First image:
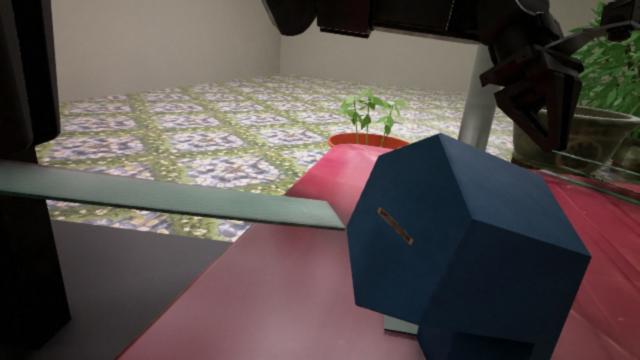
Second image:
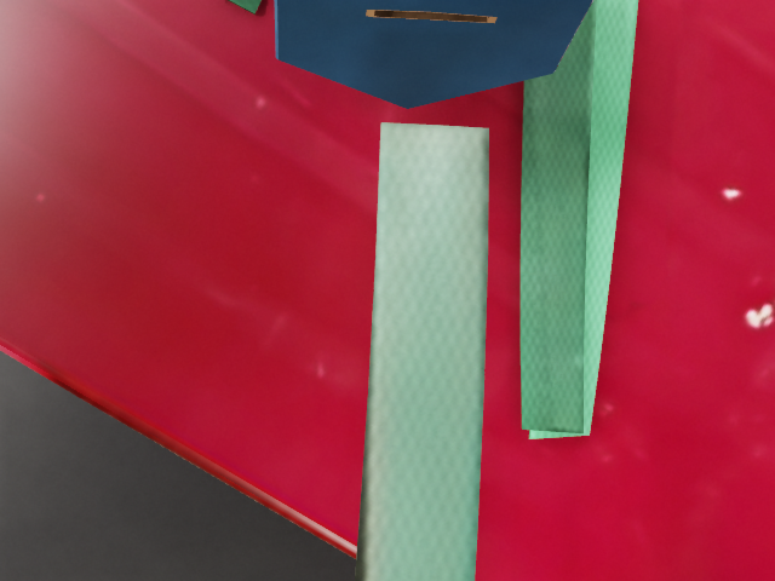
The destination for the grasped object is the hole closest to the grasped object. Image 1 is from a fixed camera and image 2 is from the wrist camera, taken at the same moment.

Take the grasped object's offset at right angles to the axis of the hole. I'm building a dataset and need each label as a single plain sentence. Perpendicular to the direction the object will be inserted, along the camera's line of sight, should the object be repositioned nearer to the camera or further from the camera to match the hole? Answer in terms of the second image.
It should be repositioned nearer to the camera.

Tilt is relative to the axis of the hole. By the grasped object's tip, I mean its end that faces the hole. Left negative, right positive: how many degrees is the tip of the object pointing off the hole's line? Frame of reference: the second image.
6°

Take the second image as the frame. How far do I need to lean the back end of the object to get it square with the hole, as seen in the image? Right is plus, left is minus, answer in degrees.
6°

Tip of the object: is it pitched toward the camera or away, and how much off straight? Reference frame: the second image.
Toward, 8°

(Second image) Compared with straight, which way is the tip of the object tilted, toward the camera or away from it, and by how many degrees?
Toward the camera, 8°
